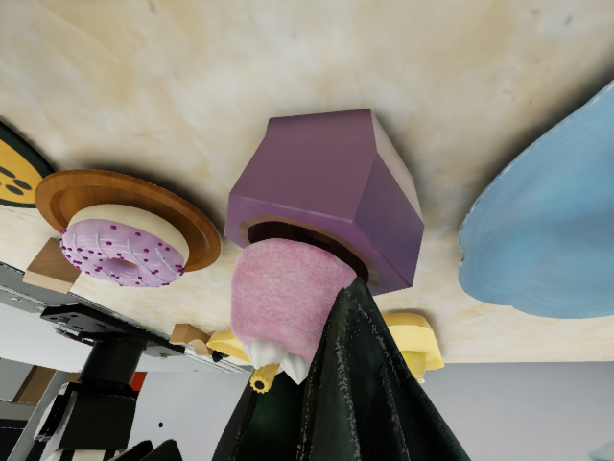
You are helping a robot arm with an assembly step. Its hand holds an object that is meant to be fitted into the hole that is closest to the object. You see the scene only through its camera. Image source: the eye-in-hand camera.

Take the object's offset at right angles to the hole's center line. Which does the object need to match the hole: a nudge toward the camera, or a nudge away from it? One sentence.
It needs a nudge away from the camera.
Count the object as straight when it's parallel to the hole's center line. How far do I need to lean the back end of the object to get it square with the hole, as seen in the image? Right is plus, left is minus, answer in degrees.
-6°
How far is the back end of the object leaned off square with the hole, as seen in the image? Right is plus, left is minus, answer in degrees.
6°
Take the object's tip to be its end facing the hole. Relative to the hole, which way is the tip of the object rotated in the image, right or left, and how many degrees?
Left, 6 degrees
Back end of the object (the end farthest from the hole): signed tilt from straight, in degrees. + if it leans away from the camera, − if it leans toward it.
-9°
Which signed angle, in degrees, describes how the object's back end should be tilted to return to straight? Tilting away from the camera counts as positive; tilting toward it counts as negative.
+9°
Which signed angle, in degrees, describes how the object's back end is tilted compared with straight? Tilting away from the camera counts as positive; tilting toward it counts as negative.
-9°
